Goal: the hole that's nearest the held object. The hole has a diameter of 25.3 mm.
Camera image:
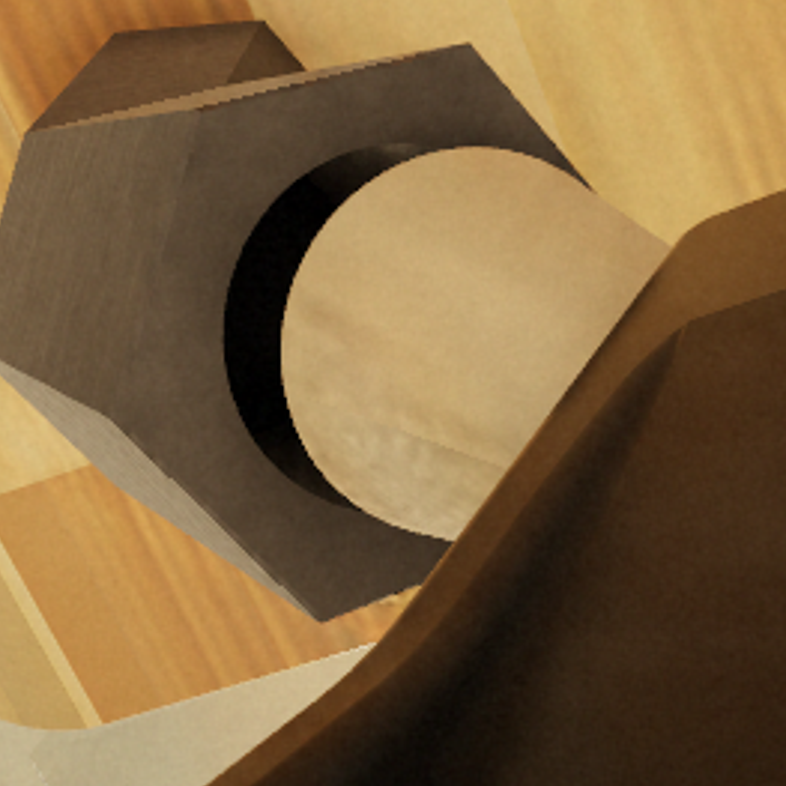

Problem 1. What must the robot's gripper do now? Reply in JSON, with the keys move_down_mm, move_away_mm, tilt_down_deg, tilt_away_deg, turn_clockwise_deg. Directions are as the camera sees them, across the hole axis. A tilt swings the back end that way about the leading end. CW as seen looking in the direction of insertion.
{"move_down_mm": 0.0, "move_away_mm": -0.3, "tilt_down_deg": -5, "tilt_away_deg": 4, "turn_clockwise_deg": 0}
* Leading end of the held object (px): (467, 341)
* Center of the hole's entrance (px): (399, 328)
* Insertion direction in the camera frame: [-0.42, -0.02, 0.91]
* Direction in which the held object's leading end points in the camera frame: [-0.33, -0.09, 0.94]
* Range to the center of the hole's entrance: 11.3 cm
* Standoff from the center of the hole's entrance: 10 mm
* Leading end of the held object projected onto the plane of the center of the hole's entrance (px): (404, 328)
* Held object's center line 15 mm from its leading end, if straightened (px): (587, 364)
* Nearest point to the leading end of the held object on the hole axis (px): (462, 340)
